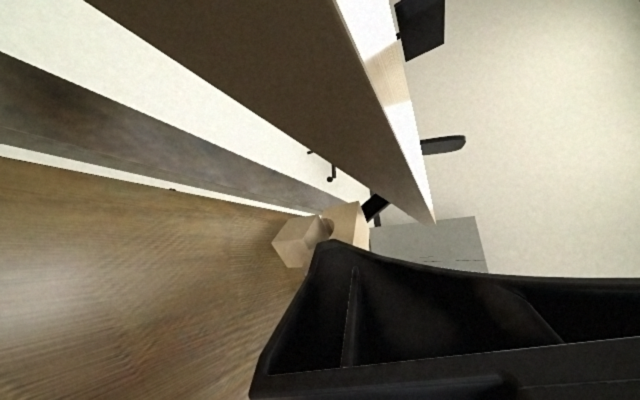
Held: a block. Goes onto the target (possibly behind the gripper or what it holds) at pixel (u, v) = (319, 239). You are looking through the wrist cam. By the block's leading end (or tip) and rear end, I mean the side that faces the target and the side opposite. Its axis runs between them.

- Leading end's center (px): (322, 248)
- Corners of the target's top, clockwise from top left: (318, 212), (332, 239), (319, 269), (302, 240)
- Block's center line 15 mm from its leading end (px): (342, 245)
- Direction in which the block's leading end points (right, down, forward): [-0.89, 0.22, 0.39]
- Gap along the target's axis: 4 mm
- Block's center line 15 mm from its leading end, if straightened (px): (341, 247)
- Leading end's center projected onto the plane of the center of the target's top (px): (317, 248)
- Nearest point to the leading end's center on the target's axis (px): (324, 239)
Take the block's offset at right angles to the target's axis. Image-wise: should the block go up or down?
Up
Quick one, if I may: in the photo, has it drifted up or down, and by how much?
Down, 6 mm
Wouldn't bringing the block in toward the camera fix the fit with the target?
No
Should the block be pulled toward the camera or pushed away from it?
pushed
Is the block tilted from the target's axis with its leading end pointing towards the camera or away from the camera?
Towards
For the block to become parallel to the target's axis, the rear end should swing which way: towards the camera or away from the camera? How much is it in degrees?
5° towards
